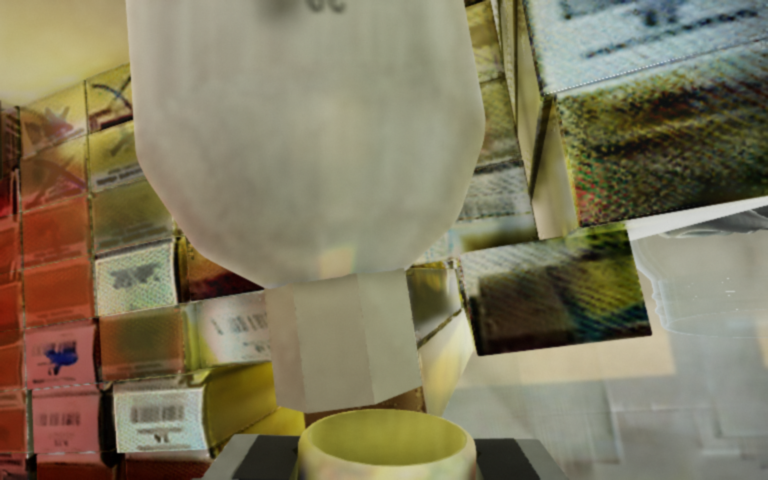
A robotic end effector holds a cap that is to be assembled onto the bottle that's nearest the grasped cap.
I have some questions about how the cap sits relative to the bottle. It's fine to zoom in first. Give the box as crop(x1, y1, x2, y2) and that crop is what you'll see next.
crop(210, 140, 550, 480)
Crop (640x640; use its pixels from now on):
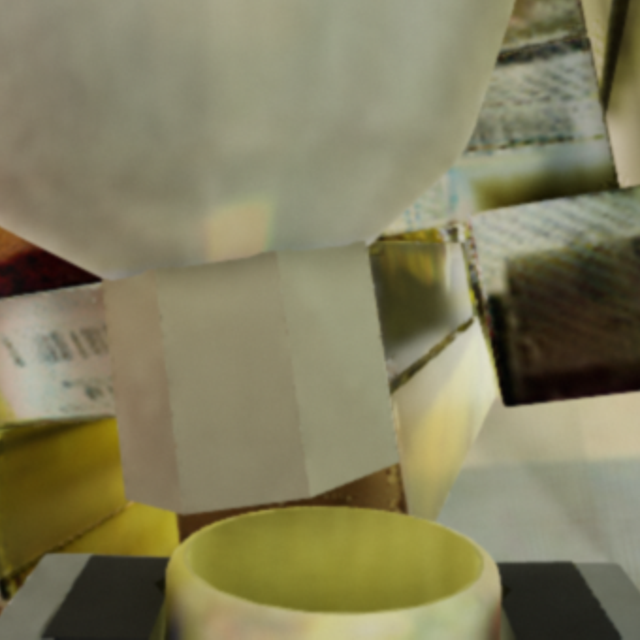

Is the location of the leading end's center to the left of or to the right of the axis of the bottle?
right

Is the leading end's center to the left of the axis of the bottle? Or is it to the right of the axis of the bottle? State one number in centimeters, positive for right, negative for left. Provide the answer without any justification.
0.5

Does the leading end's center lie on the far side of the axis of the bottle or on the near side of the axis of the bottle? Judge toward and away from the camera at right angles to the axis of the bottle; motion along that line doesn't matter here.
far side

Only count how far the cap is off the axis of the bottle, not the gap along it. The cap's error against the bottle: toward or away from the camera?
Away

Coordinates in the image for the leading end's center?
[333, 550]

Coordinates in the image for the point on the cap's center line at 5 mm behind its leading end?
[332, 601]

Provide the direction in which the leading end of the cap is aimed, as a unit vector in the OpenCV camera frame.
[0.02, -0.99, 0.13]

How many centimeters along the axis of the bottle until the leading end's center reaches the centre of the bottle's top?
1.0 cm

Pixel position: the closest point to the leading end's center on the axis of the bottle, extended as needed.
[282, 567]

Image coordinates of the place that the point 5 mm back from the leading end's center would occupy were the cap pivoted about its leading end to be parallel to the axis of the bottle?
[340, 600]

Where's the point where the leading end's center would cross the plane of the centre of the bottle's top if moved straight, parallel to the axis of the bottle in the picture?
[319, 453]
